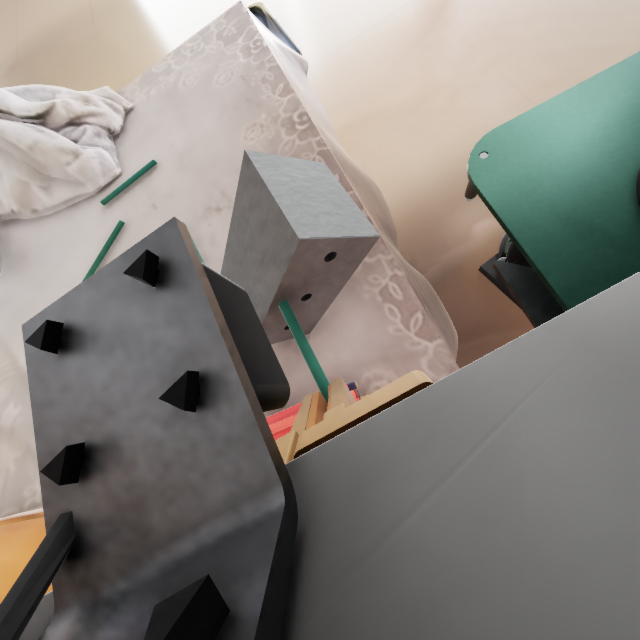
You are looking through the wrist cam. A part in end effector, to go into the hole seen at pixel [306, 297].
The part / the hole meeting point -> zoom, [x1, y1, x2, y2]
[230, 270, 340, 380]
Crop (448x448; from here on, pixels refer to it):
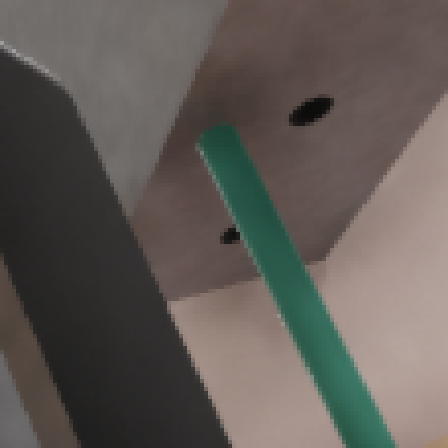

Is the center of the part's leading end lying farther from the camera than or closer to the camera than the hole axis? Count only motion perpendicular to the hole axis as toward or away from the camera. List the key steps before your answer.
Leading end at [215, 134], hole at [311, 111]
Gap along the axis ≈ 2.4 mm
Pushed straight in, it lands at [206, 118]
Its miss has a component of 43.2 px closer to the camera
Scale that way ≈ 3.76 px/mm
Offset = 43.2 / 3.76 = 11.5 mm
Final answer: closer

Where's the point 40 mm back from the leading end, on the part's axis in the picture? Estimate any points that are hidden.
[368, 441]

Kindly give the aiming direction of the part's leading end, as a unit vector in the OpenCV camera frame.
[-0.45, -0.83, 0.33]

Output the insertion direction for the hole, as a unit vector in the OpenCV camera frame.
[-0.46, -0.81, 0.35]

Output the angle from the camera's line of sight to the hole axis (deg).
64 degrees
